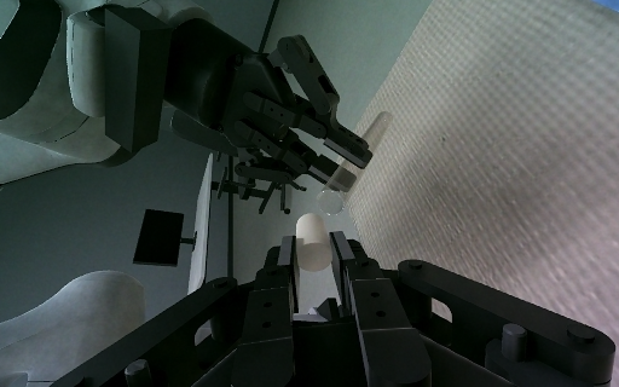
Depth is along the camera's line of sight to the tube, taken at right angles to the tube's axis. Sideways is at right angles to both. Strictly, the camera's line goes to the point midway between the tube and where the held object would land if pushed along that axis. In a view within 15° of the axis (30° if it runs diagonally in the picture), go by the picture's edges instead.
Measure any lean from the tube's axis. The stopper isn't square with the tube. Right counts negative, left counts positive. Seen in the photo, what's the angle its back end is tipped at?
-21°
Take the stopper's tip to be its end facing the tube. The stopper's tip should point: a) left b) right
b
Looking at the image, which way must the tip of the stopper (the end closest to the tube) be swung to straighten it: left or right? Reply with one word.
right
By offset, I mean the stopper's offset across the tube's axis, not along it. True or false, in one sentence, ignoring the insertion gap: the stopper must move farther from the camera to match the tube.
True, it must move farther from the camera.
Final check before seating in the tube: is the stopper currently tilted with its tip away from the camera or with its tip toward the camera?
It is tilted with its tip 15° away from the camera.
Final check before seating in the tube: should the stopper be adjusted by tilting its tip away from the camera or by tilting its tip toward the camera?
It should be adjusted by tilting its tip 15° toward the camera.
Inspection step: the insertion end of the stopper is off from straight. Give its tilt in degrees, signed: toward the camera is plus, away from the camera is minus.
-15°
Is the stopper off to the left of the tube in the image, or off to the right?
It's off to the left.
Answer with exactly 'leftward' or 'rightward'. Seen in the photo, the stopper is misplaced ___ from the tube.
leftward
